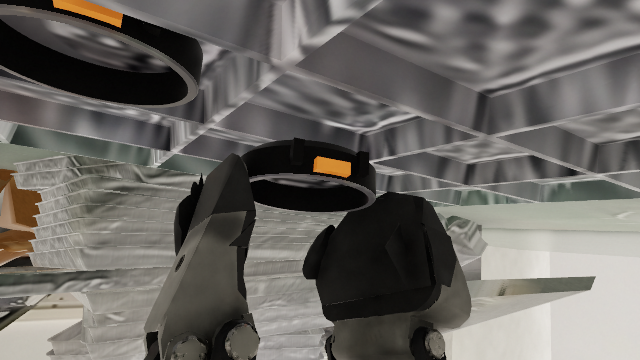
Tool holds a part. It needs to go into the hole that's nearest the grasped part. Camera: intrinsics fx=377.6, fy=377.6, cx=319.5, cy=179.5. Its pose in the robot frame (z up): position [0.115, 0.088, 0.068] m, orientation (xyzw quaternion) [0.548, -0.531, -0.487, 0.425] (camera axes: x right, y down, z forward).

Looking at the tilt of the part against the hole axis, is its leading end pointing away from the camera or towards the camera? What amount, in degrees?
8° away
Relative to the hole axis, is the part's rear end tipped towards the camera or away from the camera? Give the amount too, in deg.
8° towards
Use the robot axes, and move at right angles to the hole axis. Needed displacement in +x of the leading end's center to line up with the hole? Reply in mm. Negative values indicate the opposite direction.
10
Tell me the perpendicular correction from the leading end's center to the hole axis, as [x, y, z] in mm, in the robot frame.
[10.3, -10.2, 0.0]
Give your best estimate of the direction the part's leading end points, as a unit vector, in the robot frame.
[-0.14, 0.02, -0.99]
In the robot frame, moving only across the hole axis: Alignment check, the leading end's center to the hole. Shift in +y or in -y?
-y
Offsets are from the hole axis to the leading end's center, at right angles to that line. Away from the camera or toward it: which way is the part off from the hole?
away
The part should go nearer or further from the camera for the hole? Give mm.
Nearer, 11 mm.
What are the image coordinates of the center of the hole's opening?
[339, 130]
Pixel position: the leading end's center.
[307, 164]
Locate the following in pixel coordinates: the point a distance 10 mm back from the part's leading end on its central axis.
[305, 191]
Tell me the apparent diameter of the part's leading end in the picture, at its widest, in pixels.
129
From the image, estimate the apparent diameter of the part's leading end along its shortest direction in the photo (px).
44
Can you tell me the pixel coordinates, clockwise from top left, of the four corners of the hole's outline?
[212, 125], [287, 69], [480, 136], [365, 161]
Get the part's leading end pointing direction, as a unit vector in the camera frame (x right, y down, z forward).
[0.06, -0.95, 0.30]
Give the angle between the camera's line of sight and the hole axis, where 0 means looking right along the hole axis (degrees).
73
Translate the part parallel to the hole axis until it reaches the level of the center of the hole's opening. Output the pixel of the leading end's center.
[310, 137]
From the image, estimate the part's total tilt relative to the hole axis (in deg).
8
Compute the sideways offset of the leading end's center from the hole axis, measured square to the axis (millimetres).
14
